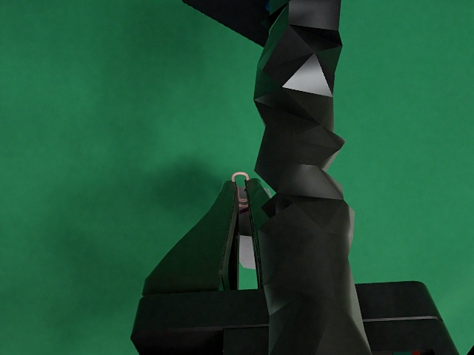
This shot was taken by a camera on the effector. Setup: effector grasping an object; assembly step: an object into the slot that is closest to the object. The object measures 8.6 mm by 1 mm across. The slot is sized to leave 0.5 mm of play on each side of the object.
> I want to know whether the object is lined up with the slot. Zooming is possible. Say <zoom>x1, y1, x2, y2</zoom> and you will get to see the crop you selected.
<zoom>180, 140, 280, 240</zoom>
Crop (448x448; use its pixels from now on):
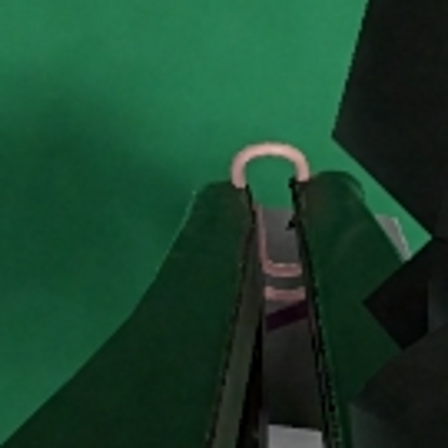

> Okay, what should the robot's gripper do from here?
Tilt the object's back end 10° left and 8° to the far side, pivoting on its leading end. Turn it 14° counterclockwise, as seen from its back end. Move the object 1.5 mm to the near side. Then guide it straight in.
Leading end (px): (289, 299)
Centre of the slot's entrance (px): (294, 313)
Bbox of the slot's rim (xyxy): [252, 292, 336, 334]
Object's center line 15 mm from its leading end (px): (281, 222)
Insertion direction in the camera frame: [0.27, 0.61, 0.74]
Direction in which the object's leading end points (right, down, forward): [0.07, 0.58, 0.81]

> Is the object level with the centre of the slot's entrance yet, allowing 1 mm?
Yes
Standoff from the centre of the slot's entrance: 0.6 mm
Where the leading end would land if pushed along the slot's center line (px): (291, 301)
